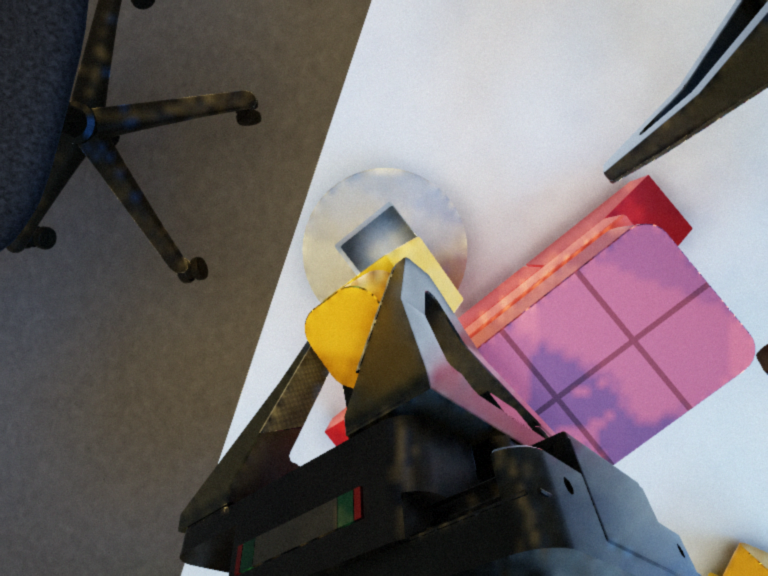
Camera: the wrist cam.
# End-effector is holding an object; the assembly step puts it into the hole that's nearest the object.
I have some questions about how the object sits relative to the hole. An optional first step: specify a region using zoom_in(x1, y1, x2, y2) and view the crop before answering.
zoom_in(220, 110, 540, 430)
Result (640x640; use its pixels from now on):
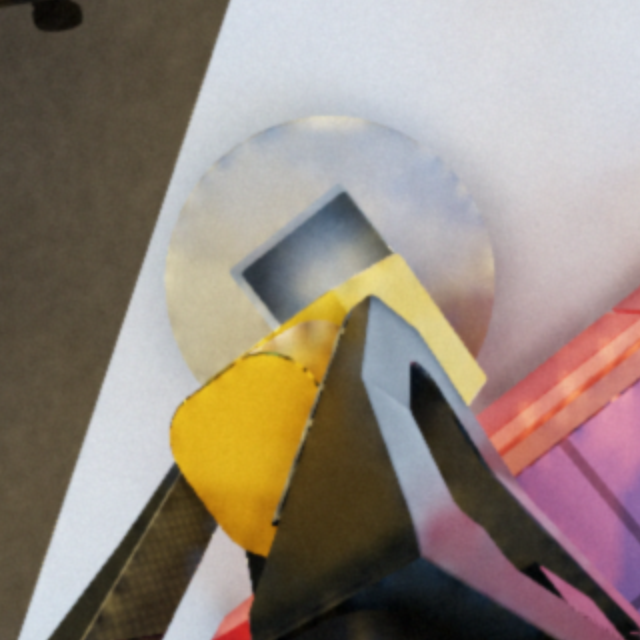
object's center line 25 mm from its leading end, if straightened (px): [379, 364]
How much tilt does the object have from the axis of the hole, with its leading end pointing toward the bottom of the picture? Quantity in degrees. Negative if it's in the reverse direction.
-12
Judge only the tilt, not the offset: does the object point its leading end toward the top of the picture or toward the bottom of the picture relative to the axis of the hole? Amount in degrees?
up, 12°
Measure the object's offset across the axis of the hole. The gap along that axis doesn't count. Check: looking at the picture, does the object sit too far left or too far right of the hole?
Too far right
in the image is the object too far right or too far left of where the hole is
too far right
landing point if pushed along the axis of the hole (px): [385, 351]
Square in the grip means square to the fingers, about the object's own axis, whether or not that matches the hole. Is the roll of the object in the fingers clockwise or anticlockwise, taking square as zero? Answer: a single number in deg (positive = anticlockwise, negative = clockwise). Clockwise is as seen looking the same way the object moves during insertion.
-1
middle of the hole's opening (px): [327, 283]
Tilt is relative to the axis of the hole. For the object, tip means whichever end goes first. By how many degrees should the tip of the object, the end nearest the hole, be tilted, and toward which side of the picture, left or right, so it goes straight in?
16° to the left
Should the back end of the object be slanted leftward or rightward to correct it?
It should be slanted rightward.
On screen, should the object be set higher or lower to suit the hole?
higher
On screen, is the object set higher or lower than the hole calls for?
lower
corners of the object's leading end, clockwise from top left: [284, 334], [397, 250], [489, 379], [369, 454]
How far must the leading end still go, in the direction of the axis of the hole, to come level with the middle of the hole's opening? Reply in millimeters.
Can't tell exactly from nearly end-on: about 13 to 35 mm. A look from the side would settle it.
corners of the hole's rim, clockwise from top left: [227, 271], [339, 181], [428, 296], [314, 384]
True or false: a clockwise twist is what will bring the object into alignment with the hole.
False
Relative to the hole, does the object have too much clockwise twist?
Yes.
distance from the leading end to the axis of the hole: 20 mm
